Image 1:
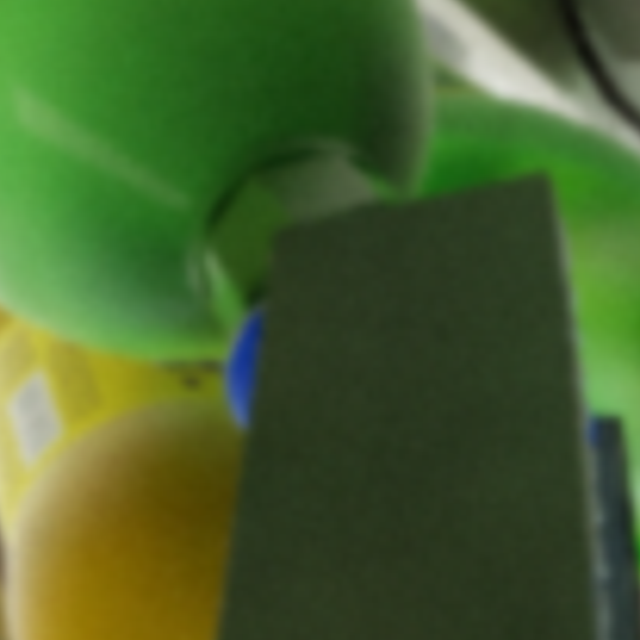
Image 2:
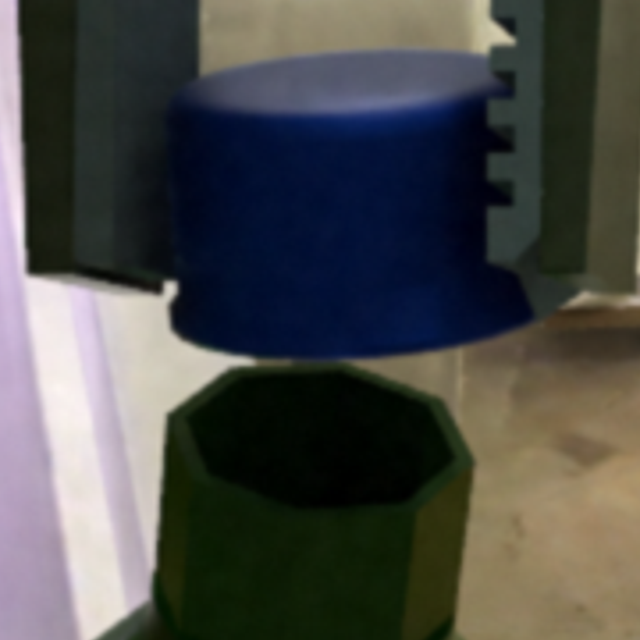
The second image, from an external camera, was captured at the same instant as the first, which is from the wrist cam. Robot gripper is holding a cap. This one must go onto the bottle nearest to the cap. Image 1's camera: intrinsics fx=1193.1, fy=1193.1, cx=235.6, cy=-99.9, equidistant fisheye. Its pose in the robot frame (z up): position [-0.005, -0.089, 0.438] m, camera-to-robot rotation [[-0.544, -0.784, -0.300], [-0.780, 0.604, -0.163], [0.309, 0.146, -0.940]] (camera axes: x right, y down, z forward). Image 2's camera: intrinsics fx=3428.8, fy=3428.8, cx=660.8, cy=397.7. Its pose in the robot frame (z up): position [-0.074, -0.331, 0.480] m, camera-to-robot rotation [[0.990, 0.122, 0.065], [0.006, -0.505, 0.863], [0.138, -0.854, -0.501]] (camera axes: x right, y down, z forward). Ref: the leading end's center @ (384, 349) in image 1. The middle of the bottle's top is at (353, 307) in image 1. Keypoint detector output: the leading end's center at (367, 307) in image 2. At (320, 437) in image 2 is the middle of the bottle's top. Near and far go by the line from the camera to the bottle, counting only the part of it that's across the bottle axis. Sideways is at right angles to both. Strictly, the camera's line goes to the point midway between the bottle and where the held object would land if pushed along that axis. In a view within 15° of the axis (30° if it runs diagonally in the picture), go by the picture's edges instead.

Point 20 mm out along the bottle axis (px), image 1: (438, 399)
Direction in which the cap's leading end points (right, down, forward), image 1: [-0.21, -0.43, 0.88]
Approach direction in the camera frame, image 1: [-0.31, -0.15, 0.94]
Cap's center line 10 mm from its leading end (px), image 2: (358, 185)
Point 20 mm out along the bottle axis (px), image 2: (343, 221)
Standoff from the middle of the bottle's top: 12.2 mm
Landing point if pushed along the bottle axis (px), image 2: (353, 436)
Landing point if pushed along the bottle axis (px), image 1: (336, 296)

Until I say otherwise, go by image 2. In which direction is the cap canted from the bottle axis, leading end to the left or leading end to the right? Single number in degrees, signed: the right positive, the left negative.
10

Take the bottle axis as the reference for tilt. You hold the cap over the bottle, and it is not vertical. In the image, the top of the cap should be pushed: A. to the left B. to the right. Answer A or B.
B

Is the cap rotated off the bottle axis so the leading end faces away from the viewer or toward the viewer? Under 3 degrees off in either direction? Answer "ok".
Toward

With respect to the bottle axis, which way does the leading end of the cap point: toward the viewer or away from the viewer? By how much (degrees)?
14 degrees toward
